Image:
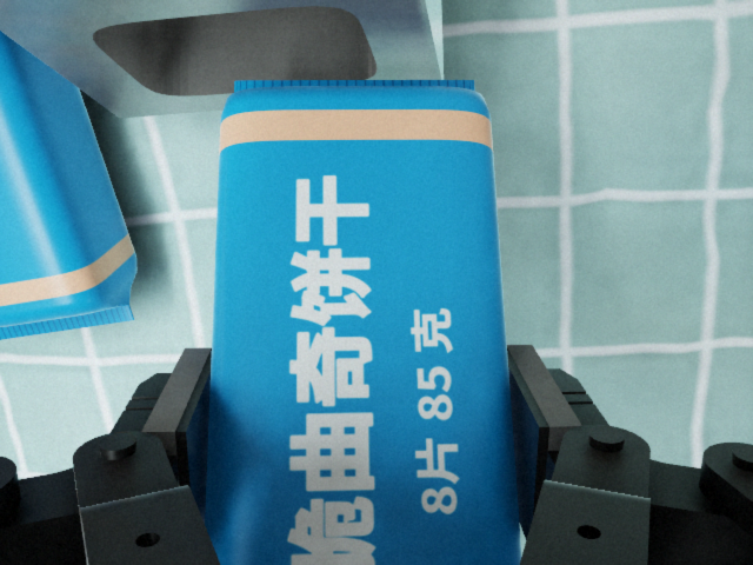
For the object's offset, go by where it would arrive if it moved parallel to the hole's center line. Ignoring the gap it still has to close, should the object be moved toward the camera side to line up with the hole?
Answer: Yes
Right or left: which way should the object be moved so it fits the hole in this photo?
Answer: left
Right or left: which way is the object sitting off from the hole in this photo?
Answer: right
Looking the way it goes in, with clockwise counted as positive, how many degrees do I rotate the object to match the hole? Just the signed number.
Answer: -11
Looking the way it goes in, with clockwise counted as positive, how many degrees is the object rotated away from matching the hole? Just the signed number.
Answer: +11
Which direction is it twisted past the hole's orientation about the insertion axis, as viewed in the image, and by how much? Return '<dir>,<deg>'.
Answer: clockwise,11
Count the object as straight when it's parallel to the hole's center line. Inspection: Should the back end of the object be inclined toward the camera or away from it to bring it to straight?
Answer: The back end should be inclined 8° away from the camera.
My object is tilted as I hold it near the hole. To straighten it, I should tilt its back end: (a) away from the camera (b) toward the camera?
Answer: a
